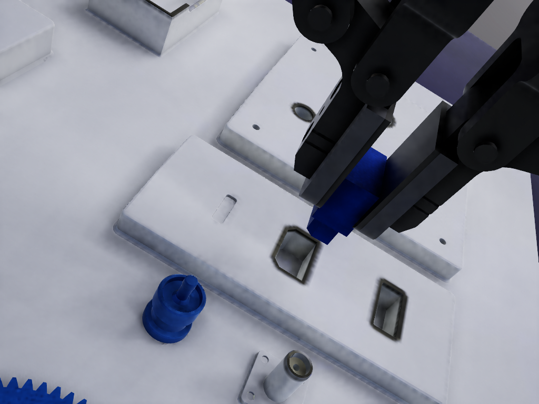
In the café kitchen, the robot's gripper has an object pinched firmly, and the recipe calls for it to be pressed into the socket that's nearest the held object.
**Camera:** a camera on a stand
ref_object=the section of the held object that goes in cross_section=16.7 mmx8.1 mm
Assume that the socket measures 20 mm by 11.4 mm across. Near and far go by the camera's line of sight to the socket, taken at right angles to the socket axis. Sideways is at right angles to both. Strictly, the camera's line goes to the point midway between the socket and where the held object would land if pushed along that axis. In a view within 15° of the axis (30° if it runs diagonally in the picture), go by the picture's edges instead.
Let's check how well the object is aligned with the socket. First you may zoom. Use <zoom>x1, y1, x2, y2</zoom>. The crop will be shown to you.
<zoom>230, 110, 440, 320</zoom>
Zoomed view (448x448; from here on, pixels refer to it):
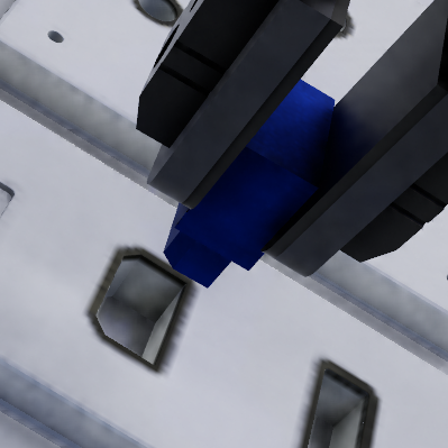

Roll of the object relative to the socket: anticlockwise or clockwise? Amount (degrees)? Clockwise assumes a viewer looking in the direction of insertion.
Anticlockwise, 3.9 degrees

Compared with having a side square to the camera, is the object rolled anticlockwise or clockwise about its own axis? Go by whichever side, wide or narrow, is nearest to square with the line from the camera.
Anticlockwise

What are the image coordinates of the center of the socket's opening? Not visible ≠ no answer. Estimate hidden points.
(141, 303)

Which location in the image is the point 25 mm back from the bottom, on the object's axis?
(286, 123)

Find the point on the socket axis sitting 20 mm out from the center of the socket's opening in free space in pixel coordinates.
(201, 225)

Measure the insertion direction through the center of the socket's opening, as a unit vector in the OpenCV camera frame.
[-0.41, 0.64, 0.65]

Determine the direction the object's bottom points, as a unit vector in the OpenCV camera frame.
[-0.42, 0.63, 0.65]

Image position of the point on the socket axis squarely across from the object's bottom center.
(199, 228)

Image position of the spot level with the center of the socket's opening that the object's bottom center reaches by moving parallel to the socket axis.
(136, 313)

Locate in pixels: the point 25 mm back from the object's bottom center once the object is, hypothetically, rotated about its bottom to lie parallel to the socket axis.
(285, 121)
